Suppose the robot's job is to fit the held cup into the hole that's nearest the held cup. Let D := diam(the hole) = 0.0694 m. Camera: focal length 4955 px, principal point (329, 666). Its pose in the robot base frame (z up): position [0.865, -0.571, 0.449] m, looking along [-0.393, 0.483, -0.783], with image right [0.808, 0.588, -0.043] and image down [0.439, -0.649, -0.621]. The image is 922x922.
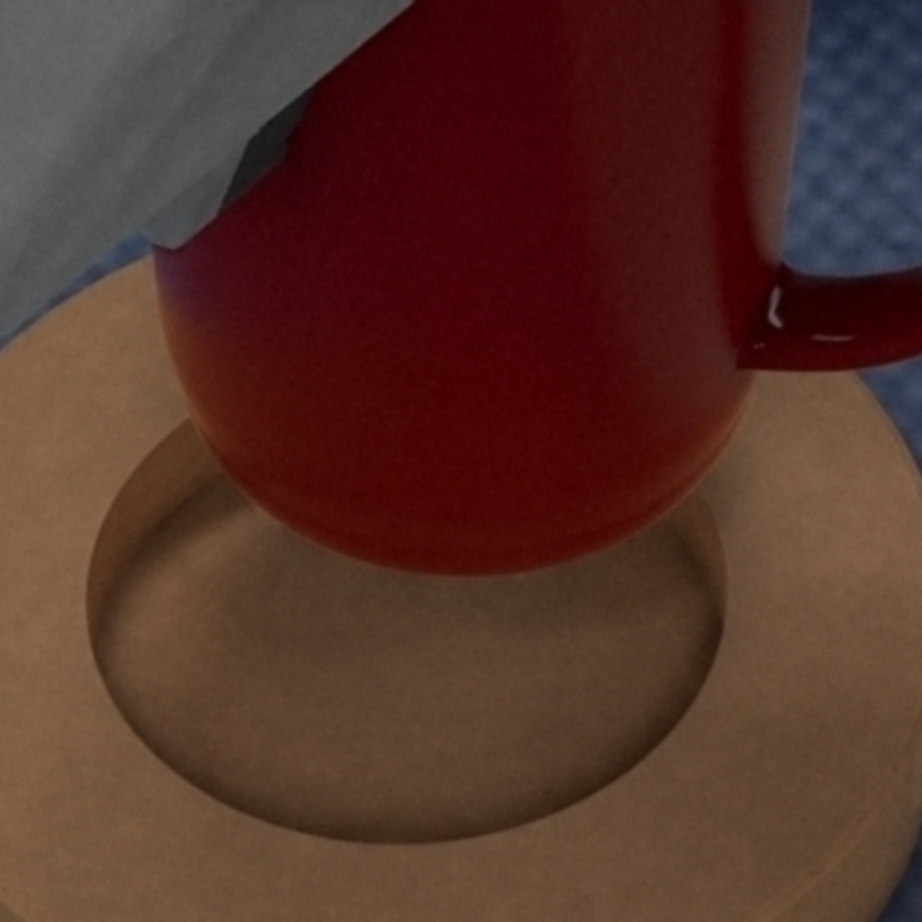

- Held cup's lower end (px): (465, 361)
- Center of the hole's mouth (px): (405, 586)
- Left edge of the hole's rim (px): (85, 599)
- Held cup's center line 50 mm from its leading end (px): (468, 30)
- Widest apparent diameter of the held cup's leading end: 567 px
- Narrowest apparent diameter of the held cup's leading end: 427 px
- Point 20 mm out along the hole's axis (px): (399, 465)
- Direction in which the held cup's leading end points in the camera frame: [0.02, 0.61, 0.79]
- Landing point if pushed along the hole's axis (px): (469, 465)
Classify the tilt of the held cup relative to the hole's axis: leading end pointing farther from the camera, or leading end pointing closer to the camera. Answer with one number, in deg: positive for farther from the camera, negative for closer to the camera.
+0.9
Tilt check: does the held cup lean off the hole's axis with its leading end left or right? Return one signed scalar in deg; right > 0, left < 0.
-1.5
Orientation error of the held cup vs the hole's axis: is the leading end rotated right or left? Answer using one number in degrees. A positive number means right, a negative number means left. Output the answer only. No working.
-1.5
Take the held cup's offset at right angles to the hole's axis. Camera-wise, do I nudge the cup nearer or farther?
nearer
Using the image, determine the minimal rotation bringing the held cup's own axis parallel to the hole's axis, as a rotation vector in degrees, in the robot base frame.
[0, -2, 0]
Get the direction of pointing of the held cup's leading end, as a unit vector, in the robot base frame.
[-0.03, 0.00, -1.00]
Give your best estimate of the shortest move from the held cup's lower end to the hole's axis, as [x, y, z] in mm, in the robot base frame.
[4.2, -17.9, 0.0]
